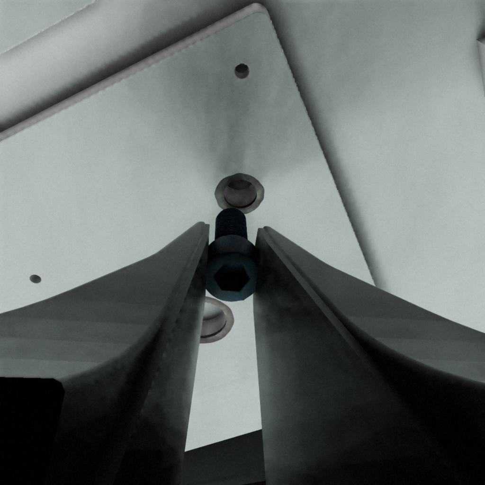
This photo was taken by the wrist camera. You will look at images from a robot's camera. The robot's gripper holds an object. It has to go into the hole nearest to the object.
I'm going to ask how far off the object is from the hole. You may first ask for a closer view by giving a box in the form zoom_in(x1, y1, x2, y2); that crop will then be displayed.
zoom_in(110, 130, 300, 320)
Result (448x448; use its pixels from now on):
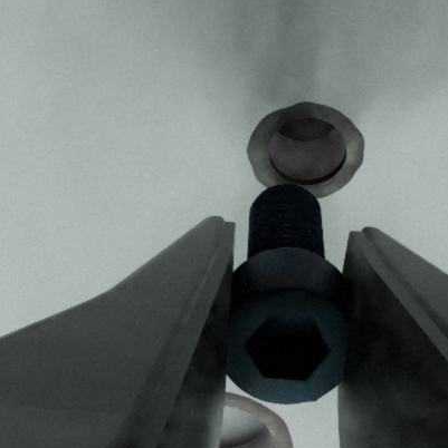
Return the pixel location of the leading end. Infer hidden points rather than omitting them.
[285, 215]
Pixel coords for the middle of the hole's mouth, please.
[307, 152]
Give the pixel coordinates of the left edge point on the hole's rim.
[268, 154]
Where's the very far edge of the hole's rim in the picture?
[309, 185]
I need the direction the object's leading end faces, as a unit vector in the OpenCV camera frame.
[-0.03, -0.46, 0.89]
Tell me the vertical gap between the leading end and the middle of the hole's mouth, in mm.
6.1 mm
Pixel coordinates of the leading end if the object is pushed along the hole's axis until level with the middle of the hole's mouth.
[284, 185]
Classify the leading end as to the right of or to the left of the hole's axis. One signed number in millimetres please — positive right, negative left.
-2.9
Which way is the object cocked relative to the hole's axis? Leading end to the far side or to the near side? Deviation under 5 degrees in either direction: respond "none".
far side
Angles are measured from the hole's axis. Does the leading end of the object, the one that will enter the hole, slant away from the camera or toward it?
away
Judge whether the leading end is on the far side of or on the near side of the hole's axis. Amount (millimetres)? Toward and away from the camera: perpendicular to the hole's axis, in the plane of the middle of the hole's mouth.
far side, 4.3 mm
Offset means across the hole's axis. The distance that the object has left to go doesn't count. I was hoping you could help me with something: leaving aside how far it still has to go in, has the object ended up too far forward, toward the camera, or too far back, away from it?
back
